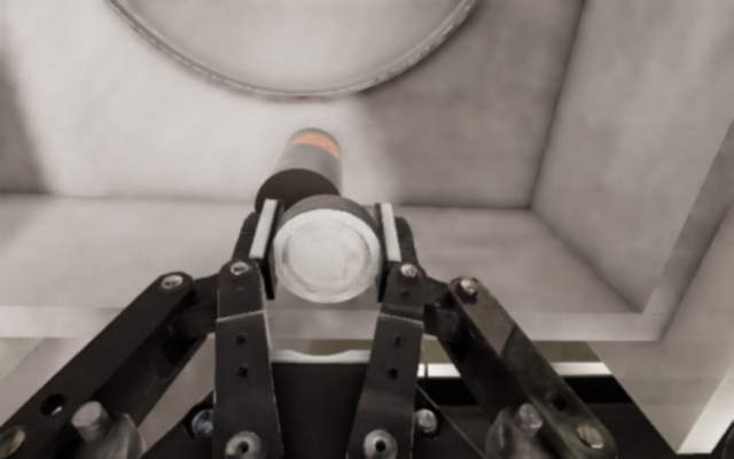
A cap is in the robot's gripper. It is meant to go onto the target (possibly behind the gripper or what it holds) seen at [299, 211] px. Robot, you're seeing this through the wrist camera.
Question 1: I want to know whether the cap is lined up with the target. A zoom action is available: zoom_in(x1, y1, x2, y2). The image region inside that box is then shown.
zoom_in(210, 60, 440, 290)
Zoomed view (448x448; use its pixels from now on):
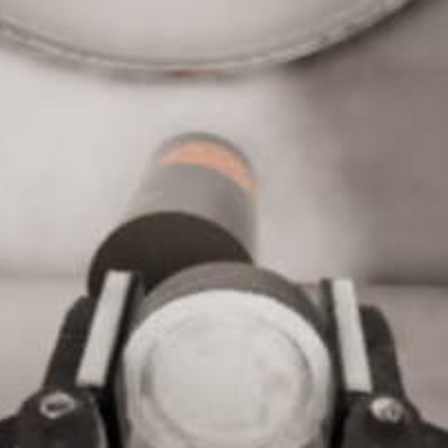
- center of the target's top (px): (174, 294)
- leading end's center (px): (229, 353)
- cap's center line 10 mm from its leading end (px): (227, 380)
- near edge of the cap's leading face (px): (246, 263)
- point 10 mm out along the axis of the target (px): (170, 312)
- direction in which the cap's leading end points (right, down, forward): [-0.05, -0.48, 0.87]
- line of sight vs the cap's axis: 30.8°
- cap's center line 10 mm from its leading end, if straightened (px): (228, 378)
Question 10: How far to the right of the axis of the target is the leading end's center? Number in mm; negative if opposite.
+14
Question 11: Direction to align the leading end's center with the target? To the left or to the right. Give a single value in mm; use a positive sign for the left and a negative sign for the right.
+14
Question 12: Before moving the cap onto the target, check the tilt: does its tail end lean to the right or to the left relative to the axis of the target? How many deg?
left, 0.1°
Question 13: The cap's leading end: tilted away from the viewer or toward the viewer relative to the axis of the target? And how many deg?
toward, 2.9°
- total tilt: 2.9°
